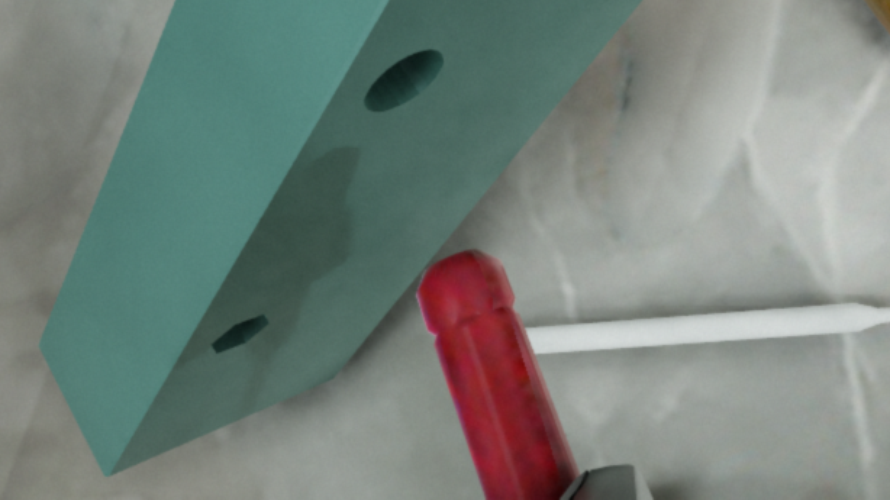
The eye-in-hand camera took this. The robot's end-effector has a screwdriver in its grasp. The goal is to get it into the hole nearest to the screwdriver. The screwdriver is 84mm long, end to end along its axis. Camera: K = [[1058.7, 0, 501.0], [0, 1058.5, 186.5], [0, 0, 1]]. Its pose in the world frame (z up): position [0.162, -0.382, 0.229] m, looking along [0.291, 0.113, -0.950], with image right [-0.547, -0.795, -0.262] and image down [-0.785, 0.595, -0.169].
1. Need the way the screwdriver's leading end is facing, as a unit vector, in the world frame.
[0.97, -0.23, 0.00]
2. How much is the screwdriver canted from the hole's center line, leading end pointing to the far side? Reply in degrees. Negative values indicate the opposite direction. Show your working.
If it were straight, the screwdriver would be seen about 75° from end-on
It's seen about 78° from end-on
Its back end leans 78 - 75 = 3° to the far side, so its leading end points to the near side
=> -3
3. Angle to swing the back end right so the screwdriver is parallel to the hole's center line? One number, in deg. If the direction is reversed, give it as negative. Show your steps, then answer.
Leading end at (451, 256)
20 mm back along its center line: (530, 475)
If it were straight, that would be at (579, 449)
The difference has a component of 55.6 px left
At about 12.01 px/mm, that's 55.6 / 12.01 = 4.6 mm
Its back end leans asin(4.6 / 20) = 13° that way, so its leading end points right
=> 13
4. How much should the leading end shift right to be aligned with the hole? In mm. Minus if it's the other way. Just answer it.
5.7
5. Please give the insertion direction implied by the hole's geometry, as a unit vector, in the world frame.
[1.00, 0.00, 0.00]
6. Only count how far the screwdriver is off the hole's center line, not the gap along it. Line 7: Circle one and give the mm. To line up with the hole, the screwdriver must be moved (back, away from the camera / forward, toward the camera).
Back, away from the camera, 10.4 mm
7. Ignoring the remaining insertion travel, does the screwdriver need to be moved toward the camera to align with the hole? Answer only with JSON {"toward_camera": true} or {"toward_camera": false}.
{"toward_camera": false}
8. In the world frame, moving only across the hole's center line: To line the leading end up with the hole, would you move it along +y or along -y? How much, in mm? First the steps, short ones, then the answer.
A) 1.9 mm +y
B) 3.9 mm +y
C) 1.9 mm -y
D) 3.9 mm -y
Move right ≈ 5.7 mm, along [0.00, -0.99, -0.17]
Move to the far side ≈ 10.4 mm, along [0.00, 0.17, -0.99]
y: 5.7 × -0.99 + 10.4 × 0.17 = -3.9 mm
=> D
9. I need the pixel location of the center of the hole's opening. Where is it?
(404, 81)
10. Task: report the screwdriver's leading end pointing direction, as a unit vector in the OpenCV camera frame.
[-0.34, -0.90, 0.26]
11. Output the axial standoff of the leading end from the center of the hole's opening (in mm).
21.3 mm
